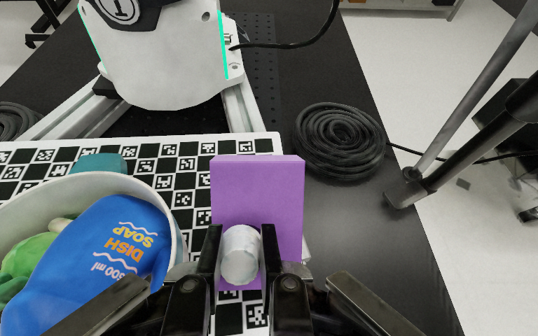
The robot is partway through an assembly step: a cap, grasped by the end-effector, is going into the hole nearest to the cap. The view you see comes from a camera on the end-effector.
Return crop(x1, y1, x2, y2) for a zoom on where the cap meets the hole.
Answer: crop(190, 170, 300, 280)
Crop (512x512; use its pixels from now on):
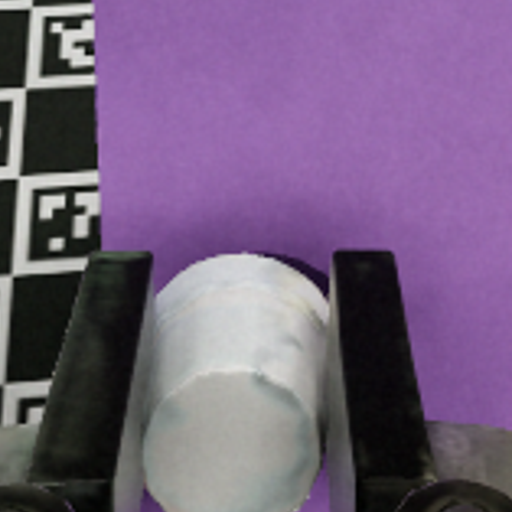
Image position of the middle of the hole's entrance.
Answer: (259,351)
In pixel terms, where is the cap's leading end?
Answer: (239,349)
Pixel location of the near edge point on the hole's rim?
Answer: (266,252)
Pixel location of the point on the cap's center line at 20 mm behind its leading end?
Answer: (233,434)
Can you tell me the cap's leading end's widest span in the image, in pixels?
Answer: 203 px
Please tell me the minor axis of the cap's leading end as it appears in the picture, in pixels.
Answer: 192 px
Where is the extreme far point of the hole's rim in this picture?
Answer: (252,447)
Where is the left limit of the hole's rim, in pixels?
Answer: (153,347)
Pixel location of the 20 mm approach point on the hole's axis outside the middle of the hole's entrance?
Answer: (255,438)
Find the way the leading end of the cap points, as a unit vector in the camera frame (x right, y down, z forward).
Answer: [-0.08, -0.14, 0.99]
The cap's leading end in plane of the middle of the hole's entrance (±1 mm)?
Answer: no
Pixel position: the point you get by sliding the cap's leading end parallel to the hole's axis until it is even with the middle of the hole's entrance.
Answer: (242,319)
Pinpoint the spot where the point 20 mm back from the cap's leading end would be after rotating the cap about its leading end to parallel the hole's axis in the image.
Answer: (231,442)
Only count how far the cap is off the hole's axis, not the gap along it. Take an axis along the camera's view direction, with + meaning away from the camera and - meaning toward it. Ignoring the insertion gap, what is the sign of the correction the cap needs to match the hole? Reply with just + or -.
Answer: +
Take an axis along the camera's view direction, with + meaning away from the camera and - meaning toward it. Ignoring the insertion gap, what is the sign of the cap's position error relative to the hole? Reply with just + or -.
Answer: -
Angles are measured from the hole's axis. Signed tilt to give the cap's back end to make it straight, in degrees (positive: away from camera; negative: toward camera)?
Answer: +3°
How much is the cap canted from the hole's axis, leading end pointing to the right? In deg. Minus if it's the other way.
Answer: 0
